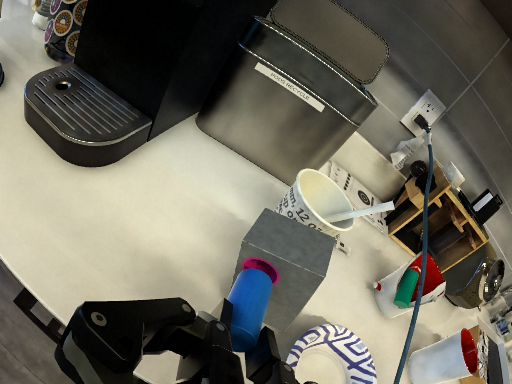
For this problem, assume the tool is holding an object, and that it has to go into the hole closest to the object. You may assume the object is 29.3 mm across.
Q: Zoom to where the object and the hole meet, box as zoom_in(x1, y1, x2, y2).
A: zoom_in(200, 240, 320, 360)
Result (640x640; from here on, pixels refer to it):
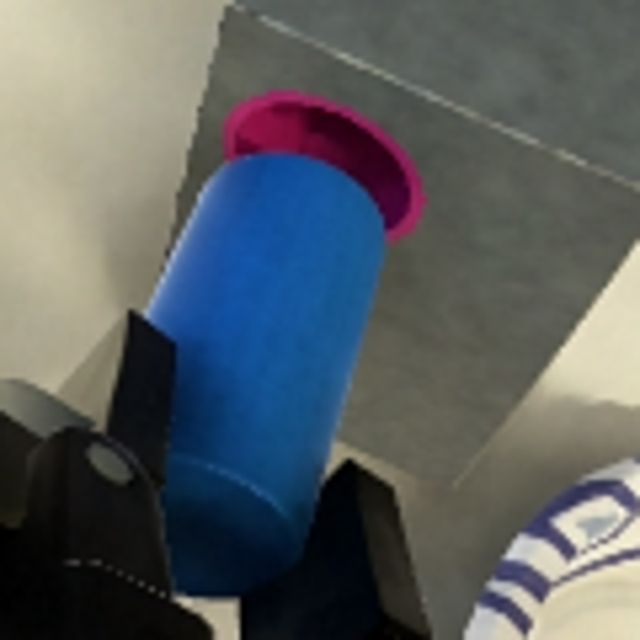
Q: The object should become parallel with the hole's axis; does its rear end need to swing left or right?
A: left
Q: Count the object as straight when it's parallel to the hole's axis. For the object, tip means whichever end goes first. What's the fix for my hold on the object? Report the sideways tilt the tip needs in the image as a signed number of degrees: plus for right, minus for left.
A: 6°
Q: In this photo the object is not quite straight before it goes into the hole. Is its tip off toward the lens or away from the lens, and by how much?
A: Away from the lens, 14°
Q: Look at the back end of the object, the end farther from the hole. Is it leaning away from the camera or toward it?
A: Toward it
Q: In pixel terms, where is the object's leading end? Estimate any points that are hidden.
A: [291, 226]
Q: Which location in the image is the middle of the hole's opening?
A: [320, 173]
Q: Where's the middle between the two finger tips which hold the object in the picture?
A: [213, 461]
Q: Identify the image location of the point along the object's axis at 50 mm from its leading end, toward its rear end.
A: [203, 468]
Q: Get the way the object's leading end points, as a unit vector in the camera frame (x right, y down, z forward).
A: [0.21, -0.32, 0.92]
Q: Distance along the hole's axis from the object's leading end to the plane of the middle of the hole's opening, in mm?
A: 11.4 mm
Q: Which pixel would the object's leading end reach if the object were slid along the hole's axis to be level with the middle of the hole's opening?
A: [320, 174]
